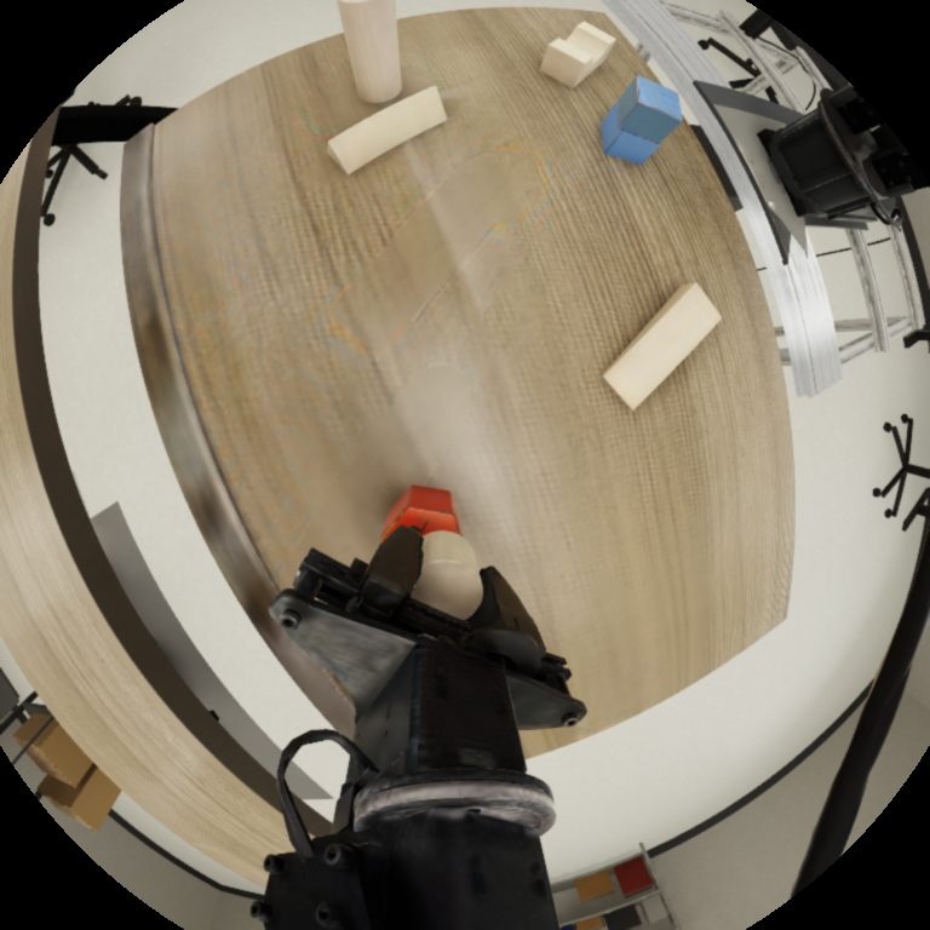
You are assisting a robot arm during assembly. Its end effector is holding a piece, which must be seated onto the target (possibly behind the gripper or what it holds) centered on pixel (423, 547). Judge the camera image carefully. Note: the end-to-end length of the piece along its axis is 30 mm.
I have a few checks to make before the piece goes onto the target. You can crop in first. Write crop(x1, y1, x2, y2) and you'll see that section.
crop(350, 440, 560, 650)
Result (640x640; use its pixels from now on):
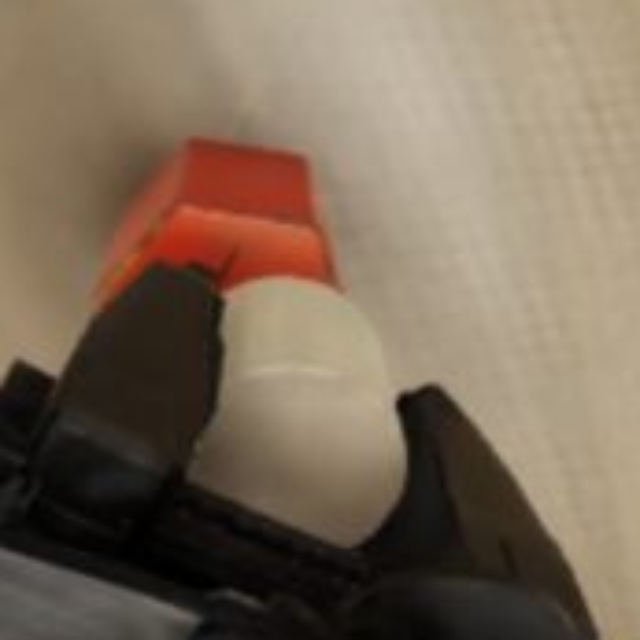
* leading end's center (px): x=280, y=367
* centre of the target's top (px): x=225, y=327
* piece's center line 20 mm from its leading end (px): x=285, y=433
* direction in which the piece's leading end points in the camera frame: [-0.09, -0.20, 0.98]
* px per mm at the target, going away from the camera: 5.9
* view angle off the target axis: 24 degrees
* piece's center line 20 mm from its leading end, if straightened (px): x=285, y=432
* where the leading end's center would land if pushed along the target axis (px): x=279, y=339
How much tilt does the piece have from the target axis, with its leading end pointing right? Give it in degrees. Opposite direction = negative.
0
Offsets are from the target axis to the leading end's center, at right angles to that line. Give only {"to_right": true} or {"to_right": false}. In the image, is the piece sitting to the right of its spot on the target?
{"to_right": true}
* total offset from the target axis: 8.4 mm
